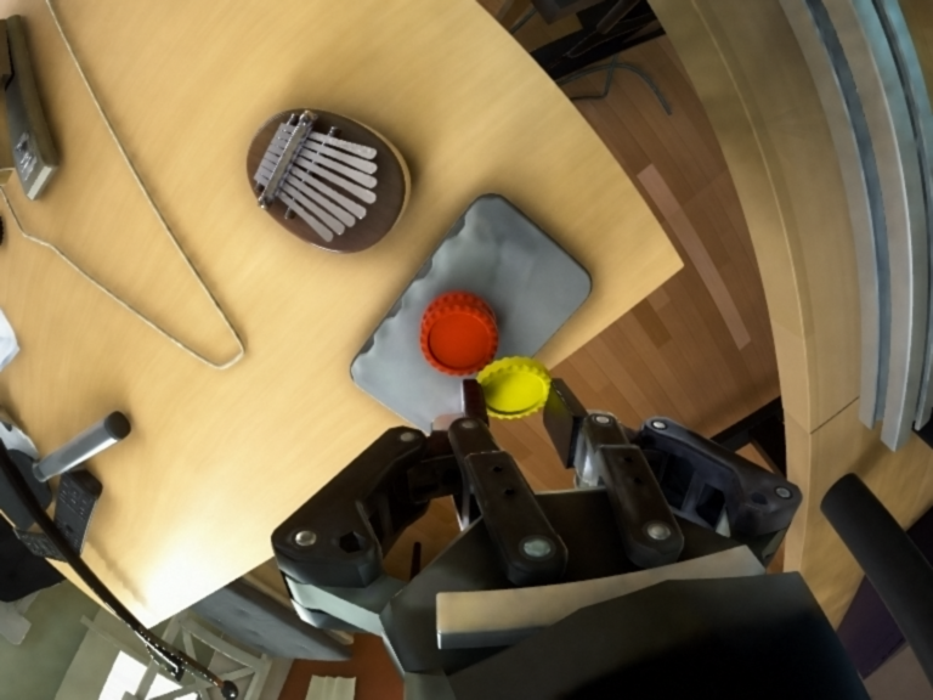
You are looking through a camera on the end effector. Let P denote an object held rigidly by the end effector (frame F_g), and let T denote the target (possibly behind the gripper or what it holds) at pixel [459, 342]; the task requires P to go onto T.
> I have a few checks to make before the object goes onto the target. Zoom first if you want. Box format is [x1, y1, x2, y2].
[370, 260, 620, 510]
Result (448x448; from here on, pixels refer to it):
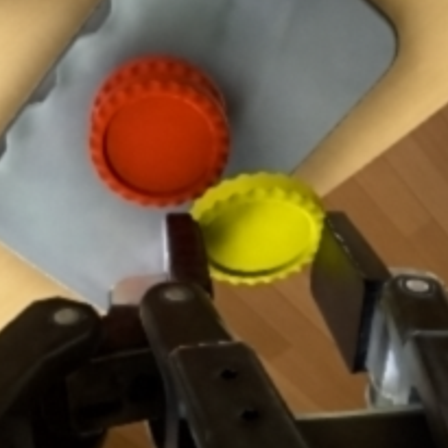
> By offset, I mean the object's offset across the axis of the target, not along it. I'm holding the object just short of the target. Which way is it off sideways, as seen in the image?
Right.
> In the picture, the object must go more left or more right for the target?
More left
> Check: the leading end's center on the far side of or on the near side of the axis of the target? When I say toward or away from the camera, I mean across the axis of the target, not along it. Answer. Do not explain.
far side
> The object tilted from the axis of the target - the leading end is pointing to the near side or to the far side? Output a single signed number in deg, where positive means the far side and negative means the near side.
-16
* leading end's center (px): (255, 221)
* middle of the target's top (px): (159, 147)
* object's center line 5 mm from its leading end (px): (258, 237)
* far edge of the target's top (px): (166, 208)
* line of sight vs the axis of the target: 25°
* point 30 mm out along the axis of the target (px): (156, 214)
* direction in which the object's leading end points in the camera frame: [-0.06, -0.67, 0.74]
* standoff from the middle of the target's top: 6.4 mm
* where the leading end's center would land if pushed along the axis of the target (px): (252, 207)
